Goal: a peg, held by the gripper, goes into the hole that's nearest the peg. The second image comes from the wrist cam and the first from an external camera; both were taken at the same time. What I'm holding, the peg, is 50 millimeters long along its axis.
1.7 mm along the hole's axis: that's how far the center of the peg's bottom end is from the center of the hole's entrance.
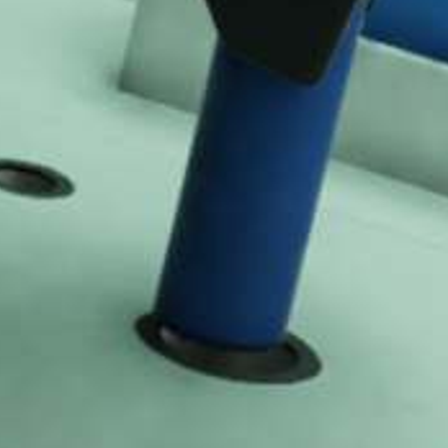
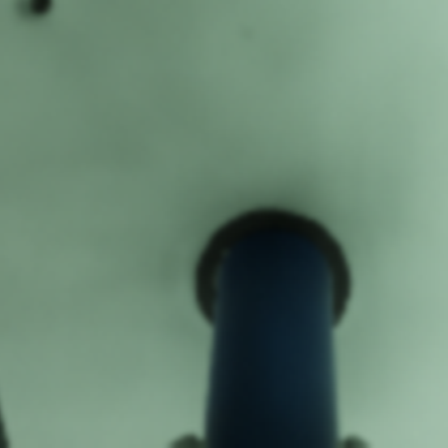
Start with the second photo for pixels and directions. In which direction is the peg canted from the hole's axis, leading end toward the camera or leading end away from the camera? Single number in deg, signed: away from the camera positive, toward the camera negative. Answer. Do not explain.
0
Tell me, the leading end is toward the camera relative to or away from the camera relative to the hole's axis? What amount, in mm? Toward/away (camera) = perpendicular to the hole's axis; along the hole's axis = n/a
Toward, 2.0 mm
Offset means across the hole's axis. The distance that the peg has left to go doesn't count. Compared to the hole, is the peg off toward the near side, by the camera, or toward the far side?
Toward the near side, 2.0 mm.
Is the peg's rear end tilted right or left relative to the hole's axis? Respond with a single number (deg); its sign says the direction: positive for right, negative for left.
0
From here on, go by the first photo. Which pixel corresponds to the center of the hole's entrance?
[230, 345]
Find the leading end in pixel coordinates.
[217, 326]
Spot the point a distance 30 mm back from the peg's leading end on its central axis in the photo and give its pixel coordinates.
[273, 93]
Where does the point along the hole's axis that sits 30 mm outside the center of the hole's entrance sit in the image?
[286, 112]
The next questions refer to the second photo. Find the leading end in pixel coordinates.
[274, 278]
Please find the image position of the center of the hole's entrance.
[273, 284]
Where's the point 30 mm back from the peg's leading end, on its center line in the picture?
[271, 434]
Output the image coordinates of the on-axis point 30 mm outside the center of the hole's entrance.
[271, 439]
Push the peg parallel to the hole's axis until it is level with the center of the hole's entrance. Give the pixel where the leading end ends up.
[274, 271]
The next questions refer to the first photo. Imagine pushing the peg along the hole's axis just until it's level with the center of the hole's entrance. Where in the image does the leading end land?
[214, 339]
